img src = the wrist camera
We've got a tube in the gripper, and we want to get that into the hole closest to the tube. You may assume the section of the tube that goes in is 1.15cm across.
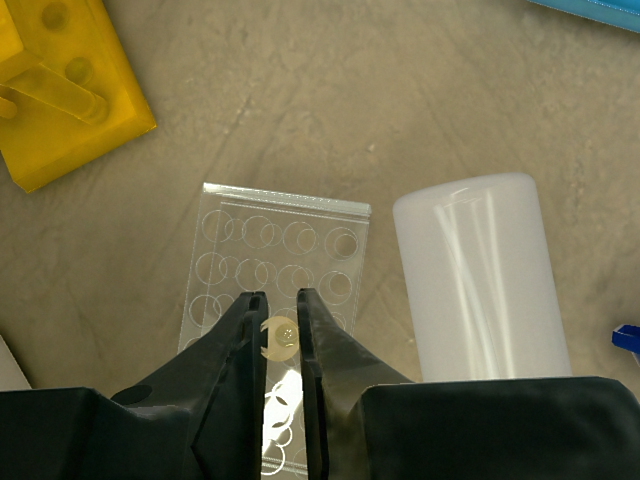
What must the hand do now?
Swing the tube's rear end 9.1° left and 8.2° down in the image, pivoting on its leading end. Shift the tube 0.08 cm left and 0.38 cm up in the image. Then guide it straight in.

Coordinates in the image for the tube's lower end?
(287, 335)

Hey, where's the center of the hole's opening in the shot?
(286, 324)

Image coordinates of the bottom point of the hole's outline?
(286, 341)

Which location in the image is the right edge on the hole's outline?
(302, 325)

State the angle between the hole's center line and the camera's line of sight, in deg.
13.5°

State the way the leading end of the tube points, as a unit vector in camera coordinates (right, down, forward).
[-0.03, 0.18, 0.98]

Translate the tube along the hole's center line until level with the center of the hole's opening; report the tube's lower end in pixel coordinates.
(288, 334)

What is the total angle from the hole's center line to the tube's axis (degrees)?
12.3°
